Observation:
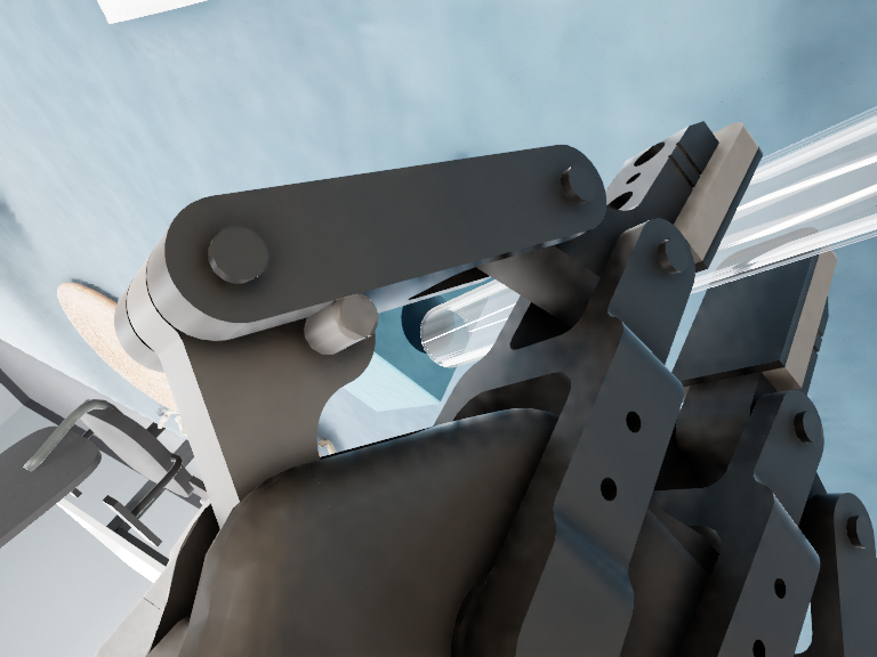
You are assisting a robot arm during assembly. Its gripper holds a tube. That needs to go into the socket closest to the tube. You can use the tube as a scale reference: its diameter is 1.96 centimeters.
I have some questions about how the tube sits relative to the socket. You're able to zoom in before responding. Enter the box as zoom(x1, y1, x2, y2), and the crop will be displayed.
zoom(380, 230, 530, 380)
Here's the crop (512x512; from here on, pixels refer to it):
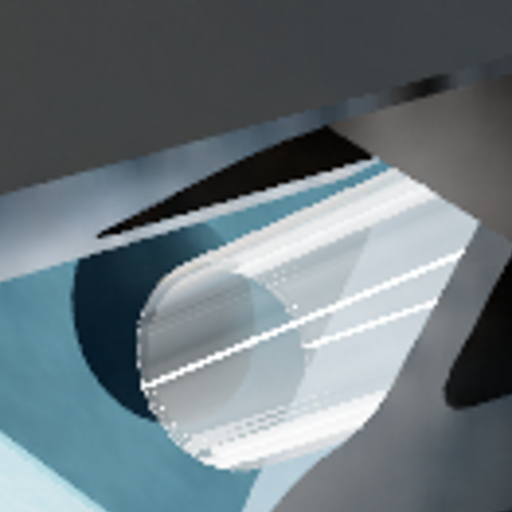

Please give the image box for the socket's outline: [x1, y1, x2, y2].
[71, 203, 255, 424]

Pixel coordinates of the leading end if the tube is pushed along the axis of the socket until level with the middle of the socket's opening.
[213, 367]

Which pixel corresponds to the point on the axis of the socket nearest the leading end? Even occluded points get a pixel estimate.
[179, 309]

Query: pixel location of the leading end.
[227, 364]

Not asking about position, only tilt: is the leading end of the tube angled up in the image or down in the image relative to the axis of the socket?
down

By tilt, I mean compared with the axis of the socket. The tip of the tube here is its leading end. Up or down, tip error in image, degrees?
Down 4°

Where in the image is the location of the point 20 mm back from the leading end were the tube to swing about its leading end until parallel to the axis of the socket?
[369, 327]

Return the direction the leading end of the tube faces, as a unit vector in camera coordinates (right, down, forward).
[-0.55, 0.22, 0.81]

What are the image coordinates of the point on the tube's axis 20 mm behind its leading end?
[360, 313]

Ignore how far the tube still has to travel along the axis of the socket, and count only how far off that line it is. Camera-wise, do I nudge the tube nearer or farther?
nearer

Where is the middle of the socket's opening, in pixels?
[166, 313]

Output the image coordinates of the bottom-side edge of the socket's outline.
[195, 421]
